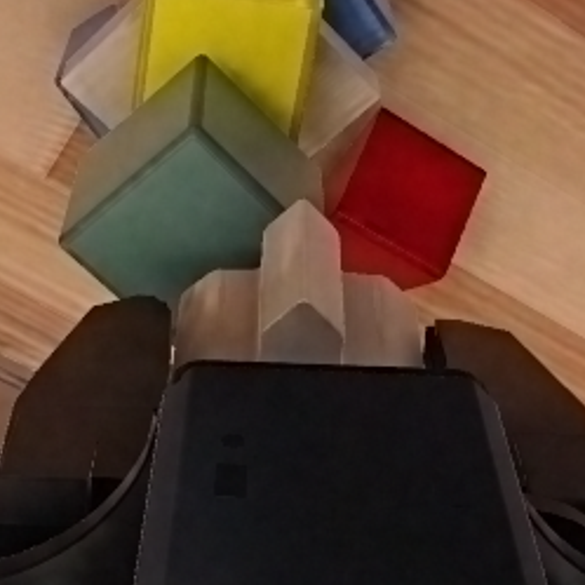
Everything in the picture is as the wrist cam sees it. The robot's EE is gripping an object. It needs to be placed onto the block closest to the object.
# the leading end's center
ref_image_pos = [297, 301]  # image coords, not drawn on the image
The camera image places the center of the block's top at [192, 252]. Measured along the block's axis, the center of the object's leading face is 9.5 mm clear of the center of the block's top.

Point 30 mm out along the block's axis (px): [180, 367]
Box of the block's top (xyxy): [52, 124, 332, 368]
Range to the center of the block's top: 20.5 cm
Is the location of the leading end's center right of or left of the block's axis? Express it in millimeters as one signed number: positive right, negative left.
15.5
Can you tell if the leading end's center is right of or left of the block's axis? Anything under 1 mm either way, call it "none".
Right
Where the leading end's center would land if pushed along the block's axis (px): [296, 267]
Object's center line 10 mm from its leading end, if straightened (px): [298, 339]
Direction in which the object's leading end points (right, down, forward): [0.03, -0.51, 0.86]
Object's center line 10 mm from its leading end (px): [297, 342]
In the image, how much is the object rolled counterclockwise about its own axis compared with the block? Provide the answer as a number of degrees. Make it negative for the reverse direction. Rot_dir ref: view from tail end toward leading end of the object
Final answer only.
0
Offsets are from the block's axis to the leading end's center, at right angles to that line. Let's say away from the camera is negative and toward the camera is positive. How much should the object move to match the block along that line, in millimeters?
+2.0 mm
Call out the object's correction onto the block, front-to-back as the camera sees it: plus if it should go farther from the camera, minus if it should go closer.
-2.0 mm
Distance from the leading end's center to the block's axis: 15.6 mm
